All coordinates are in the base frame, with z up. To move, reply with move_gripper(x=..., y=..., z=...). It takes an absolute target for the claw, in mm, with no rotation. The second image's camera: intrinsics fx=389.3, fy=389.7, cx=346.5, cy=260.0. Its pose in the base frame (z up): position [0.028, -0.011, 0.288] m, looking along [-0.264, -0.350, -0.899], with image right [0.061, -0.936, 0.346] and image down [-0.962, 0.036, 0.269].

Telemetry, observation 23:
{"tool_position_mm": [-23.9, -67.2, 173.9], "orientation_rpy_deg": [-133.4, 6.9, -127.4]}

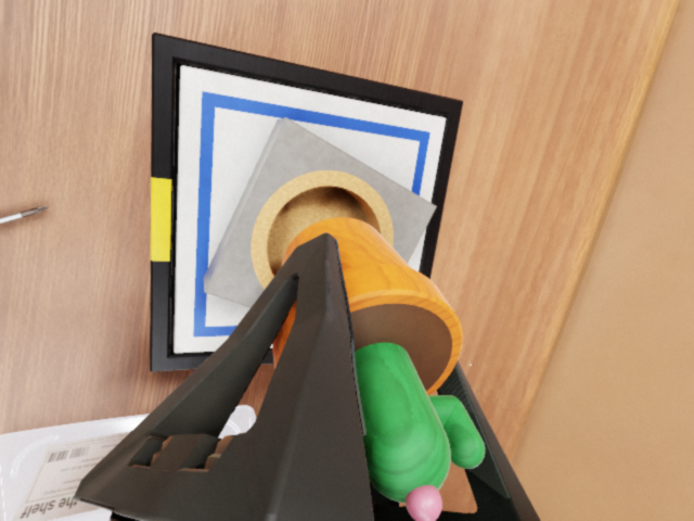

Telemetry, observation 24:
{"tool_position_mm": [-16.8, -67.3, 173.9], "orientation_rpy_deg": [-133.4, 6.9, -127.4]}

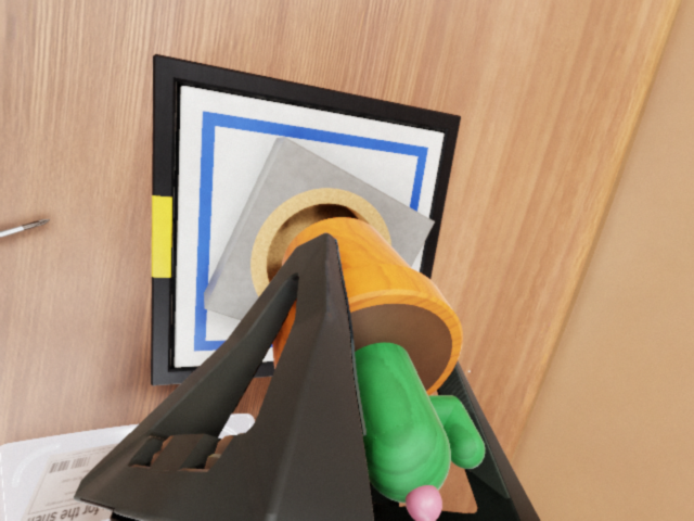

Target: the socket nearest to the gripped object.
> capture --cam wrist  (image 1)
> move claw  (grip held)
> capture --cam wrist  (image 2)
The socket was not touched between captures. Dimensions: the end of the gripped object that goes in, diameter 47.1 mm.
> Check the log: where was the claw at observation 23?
[-23.9, -67.2, 173.9]

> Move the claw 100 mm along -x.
move_gripper(x=-116.8, y=-67.3, z=173.9)

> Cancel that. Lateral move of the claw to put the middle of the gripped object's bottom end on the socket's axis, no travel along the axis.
move_gripper(x=-18.3, y=-65.6, z=173.9)

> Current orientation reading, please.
[-133.4, 6.9, -127.4]
